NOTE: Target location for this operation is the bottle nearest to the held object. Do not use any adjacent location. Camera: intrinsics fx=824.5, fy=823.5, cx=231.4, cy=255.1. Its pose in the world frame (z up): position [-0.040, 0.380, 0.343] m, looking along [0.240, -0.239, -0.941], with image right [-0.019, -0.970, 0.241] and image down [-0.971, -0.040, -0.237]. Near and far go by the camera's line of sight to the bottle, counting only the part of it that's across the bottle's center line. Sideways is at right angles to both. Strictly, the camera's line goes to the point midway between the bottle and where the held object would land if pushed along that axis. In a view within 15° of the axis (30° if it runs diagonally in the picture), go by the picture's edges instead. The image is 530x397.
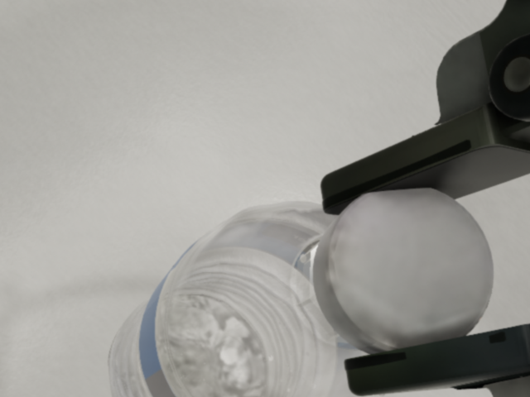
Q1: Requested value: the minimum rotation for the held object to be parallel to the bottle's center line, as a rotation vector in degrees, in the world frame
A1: [7, 1, 0]
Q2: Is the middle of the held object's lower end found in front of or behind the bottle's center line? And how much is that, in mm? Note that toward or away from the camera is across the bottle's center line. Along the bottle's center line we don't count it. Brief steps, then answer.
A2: Leading end at (390, 278), bottle at (364, 280)
Gap along the axis ≈ 11.6 mm
Pushed straight on, it lands at (365, 291)
Its miss has a component of 4.3 px toward the viewer
Scale that way ≈ 4.62 px/mm
Offset = 4.3 / 4.62 = 0.9 mm
So: 0.9 mm in front
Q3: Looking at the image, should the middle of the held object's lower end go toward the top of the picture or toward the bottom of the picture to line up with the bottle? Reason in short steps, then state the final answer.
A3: Leading end at (390, 278), bottle at (364, 280)
Gap along the axis ≈ 11.6 mm
Pushed straight on, it lands at (365, 291)
Its miss has a component of 9.8 px toward the bottom of the picture
Scale that way ≈ 5.12 px/mm
Offset = 9.8 / 5.12 = 1.9 mm
So: up
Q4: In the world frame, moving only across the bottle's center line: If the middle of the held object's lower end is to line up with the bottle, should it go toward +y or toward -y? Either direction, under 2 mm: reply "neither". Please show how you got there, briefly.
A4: Move toward the bottom of the picture ≈ -1.9 mm, along [-0.89, -0.45, 0.00]
Move away from the viewer ≈ 0.9 mm, along [0.45, -0.89, 0.00]
y: -1.9 × -0.45 + 0.9 × -0.89 = 0.1 mm
So: neither
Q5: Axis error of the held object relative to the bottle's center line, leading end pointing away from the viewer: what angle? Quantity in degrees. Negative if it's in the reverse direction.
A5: +7
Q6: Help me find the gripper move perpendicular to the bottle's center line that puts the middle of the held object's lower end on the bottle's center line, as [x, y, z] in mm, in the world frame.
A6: [2.1, 0.0, 0.0]
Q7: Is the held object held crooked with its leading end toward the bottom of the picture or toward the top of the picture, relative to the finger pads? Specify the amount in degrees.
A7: 0°
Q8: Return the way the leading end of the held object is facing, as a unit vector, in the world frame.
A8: [0.02, -0.12, -0.99]
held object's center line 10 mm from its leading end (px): (408, 267)
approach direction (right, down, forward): [-0.24, 0.24, 0.94]
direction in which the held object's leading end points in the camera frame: [-0.13, 0.22, 0.97]
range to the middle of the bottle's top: 16.4 cm
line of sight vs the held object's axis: 21°
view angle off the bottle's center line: 26°
